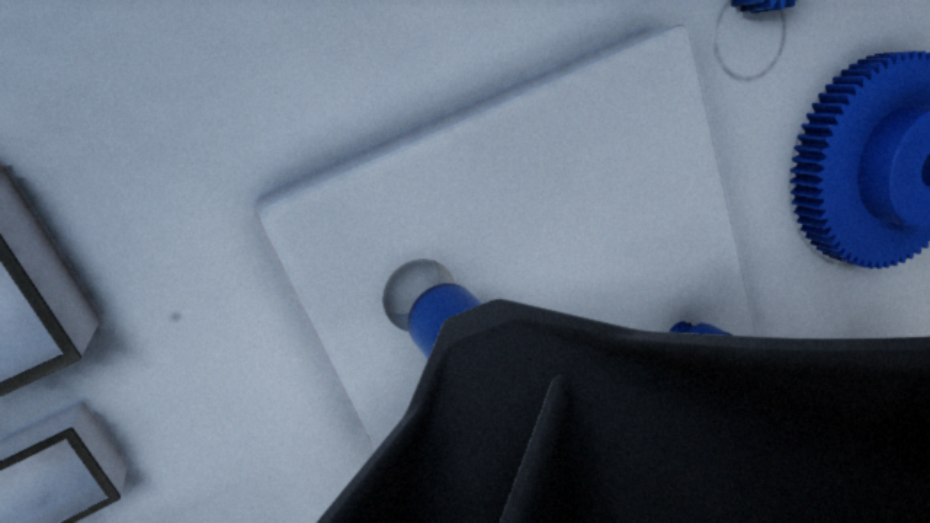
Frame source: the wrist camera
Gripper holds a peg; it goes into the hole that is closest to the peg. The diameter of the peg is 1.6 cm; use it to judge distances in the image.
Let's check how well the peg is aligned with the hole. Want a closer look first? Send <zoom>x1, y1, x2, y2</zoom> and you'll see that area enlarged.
<zoom>350, 240, 500, 390</zoom>
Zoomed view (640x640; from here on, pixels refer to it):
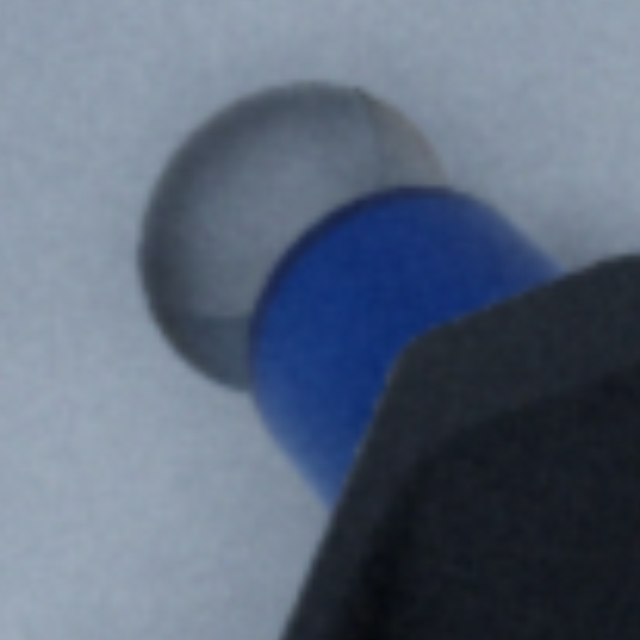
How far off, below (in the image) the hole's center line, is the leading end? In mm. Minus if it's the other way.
+2.6
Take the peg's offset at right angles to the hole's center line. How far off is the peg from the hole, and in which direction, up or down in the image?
2.6 mm down
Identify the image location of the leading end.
[397, 335]
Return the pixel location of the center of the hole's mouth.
[301, 243]
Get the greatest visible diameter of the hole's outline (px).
325
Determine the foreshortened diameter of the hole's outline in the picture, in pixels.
297
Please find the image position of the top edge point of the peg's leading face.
[398, 183]
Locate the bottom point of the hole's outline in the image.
[304, 397]
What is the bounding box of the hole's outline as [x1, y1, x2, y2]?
[142, 87, 455, 398]
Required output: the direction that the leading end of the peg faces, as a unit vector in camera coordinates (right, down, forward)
[-0.37, -0.28, 0.89]
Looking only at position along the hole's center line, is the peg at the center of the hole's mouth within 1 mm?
no
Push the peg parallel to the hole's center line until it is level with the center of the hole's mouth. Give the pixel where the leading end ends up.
[349, 285]
